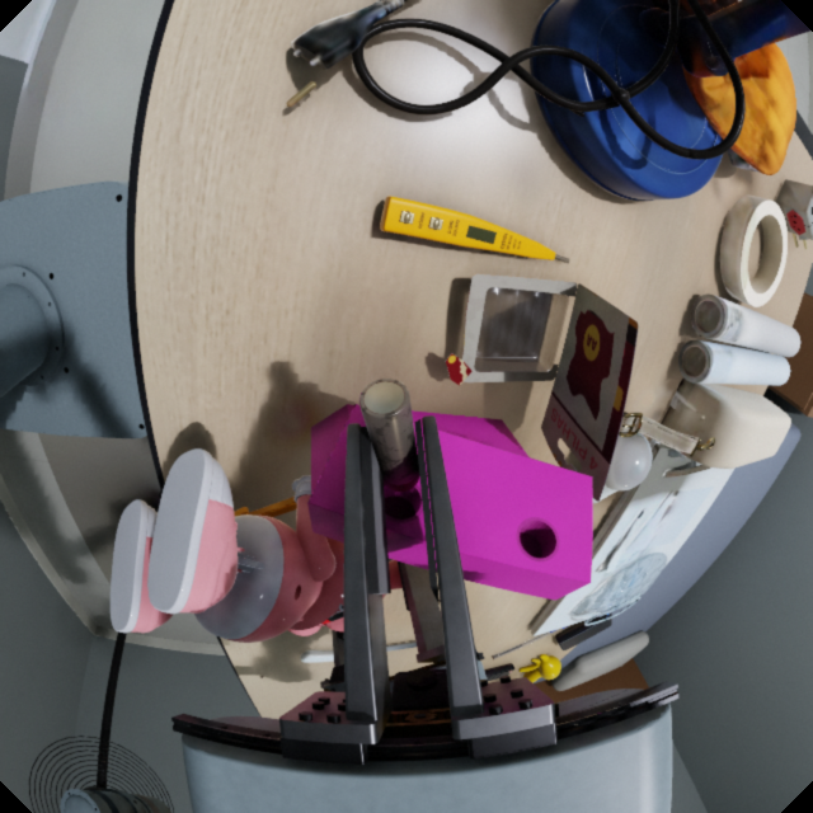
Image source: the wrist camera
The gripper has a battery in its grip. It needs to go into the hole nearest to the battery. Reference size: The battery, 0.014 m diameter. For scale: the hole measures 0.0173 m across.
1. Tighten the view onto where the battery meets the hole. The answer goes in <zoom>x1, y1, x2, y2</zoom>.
<zoom>320, 400, 500, 580</zoom>
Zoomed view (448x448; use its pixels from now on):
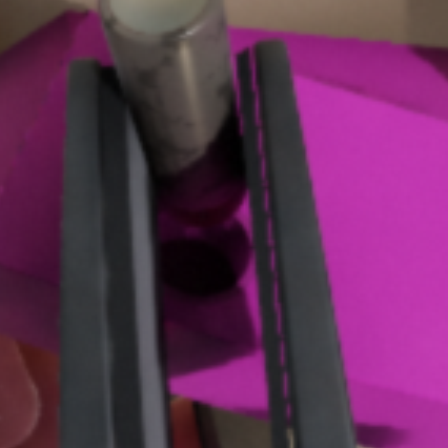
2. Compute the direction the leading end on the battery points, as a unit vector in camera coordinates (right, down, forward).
[0.09, 0.59, 0.80]
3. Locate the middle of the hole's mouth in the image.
[198, 247]
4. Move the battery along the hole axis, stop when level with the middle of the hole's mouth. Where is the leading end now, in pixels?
[194, 222]
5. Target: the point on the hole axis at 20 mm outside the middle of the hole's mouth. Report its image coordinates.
[217, 186]
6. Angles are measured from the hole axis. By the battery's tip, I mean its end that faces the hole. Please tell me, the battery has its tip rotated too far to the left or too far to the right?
Too far to the right.
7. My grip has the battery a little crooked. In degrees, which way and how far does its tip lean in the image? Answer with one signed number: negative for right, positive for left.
-12°
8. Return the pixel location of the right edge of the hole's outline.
[250, 262]
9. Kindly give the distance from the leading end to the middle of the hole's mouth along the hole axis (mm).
10.6
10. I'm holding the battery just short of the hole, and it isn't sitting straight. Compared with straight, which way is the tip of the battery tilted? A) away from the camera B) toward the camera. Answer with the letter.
A
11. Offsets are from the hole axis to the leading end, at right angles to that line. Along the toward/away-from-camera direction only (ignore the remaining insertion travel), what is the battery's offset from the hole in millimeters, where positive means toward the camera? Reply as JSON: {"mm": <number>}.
{"mm": -4.3}
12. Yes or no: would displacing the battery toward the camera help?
Yes
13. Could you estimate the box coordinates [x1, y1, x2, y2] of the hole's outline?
[145, 201, 251, 296]
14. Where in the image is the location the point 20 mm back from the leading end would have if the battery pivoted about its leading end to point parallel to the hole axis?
[223, 119]
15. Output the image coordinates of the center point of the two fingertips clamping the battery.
[187, 99]
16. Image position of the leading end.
[203, 190]
